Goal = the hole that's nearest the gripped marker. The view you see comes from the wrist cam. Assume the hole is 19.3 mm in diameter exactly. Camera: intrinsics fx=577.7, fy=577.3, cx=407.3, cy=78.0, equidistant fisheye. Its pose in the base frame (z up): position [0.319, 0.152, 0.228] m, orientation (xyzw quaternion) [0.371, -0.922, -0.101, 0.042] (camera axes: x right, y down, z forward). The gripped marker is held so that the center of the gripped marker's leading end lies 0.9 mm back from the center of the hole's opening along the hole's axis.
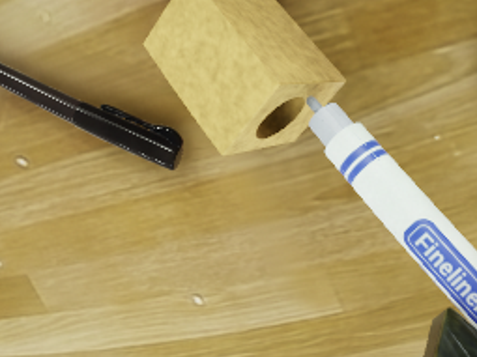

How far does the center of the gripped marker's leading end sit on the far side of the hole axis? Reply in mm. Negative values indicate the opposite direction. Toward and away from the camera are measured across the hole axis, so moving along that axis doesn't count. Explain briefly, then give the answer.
Leading end at [308, 97], hole at [280, 118]
Gap along the axis ≈ 0.9 mm
Pushed straight in, it lands at [306, 95]
Its miss has a component of 1.1 px towards the camera
Scale that way ≈ 1.1 px/mm
Offset = 1.1 / 1.1 = 1.0 mm
Answer: -1.0
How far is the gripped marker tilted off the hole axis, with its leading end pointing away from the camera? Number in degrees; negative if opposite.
5
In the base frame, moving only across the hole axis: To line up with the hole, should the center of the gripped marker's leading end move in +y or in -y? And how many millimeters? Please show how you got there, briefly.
Move right ≈ -10.7 mm, along [-0.14, -0.94, -0.31]
Move away from the camera ≈ 1.0 mm, along [-0.38, 0.34, -0.86]
y: -10.7 × -0.94 + 1.0 × 0.34 = 10.4 mm
Answer: +y, 10.4 mm
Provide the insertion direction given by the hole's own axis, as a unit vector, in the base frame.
[0.92, 0.00, -0.40]
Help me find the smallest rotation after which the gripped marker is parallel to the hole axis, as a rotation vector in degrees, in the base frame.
[0, -5, -1]
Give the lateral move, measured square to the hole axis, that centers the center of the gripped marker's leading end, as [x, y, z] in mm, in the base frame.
[1.1, 10.4, 2.5]
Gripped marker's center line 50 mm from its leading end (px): [413, 219]
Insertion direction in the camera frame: [-0.66, -0.71, 0.25]
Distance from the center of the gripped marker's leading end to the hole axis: 10.8 mm
